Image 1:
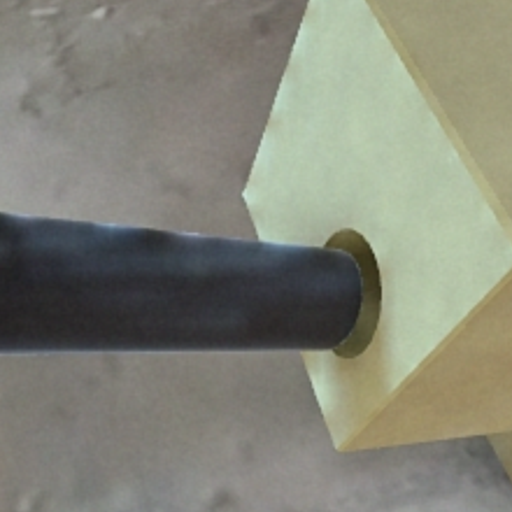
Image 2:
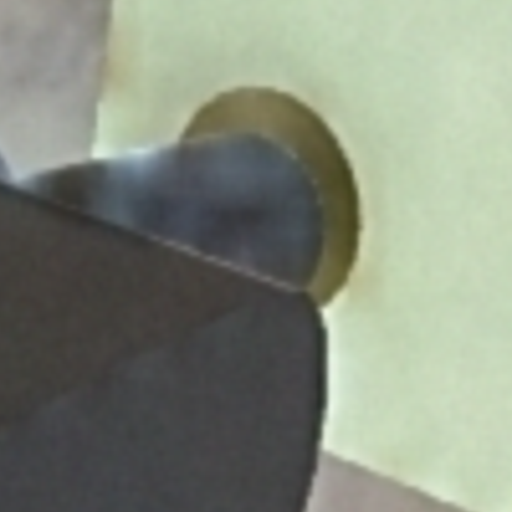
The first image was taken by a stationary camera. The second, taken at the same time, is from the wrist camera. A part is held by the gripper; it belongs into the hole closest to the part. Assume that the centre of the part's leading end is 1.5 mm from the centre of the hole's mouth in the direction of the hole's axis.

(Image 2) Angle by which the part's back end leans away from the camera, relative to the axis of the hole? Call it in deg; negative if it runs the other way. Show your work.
Leading end at (248, 222)
10 mm back along its center line: (166, 249)
If it were straight, that would be at (145, 251)
The difference has a component of 19.9 px closer to the camera
At about 12.39 px/mm, that's 19.9 / 12.39 = 1.6 mm
Its back end leans asin(1.6 / 10) = 9° that way, so its leading end points farther from the camera
So: -9

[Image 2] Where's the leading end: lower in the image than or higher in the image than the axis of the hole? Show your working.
Leading end at (248, 222), hole at (263, 206)
Gap along the axis ≈ 1.5 mm
Pushed straight in, it lands at (263, 218)
Its miss has a component of 11.4 px down in the image
Scale that way ≈ 15.92 px/mm
Offset = 11.4 / 15.92 = 0.7 mm
So: Lower
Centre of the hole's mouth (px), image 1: (344, 295)
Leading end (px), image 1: (334, 300)
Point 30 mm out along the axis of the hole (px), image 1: (95, 320)
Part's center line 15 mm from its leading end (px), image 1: (215, 295)
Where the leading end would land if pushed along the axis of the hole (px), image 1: (346, 299)

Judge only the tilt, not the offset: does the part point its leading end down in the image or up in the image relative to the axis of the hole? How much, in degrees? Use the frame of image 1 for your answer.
8° down
